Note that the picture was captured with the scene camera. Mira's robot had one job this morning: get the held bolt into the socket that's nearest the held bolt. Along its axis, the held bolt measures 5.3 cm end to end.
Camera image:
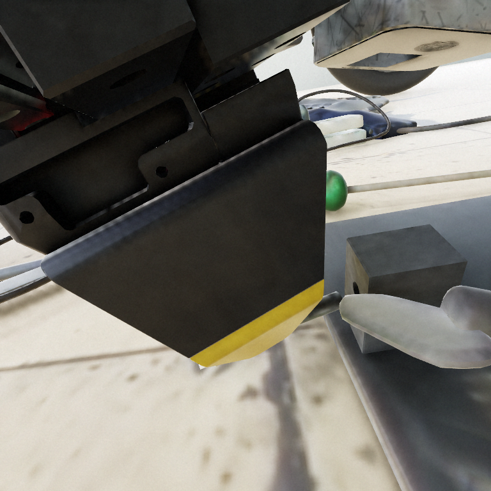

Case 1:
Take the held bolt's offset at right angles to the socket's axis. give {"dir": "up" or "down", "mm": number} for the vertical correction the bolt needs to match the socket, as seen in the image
{"dir": "up", "mm": 2.0}
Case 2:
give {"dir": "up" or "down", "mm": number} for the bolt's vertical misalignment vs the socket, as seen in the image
{"dir": "down", "mm": 2.0}
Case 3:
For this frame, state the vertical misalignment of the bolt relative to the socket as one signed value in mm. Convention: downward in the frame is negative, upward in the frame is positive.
-2.0 mm
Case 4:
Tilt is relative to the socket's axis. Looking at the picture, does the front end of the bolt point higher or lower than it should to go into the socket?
higher
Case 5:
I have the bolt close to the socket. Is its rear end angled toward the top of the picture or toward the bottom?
Bottom
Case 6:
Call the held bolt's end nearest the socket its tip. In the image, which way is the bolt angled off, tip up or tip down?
Tip up
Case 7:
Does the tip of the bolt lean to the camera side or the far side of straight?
It leans to the far side, by 9°.
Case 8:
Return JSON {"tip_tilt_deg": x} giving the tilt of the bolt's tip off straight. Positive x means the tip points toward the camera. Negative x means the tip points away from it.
{"tip_tilt_deg": -9}
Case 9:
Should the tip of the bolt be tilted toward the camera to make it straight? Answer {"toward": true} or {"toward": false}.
{"toward": true}
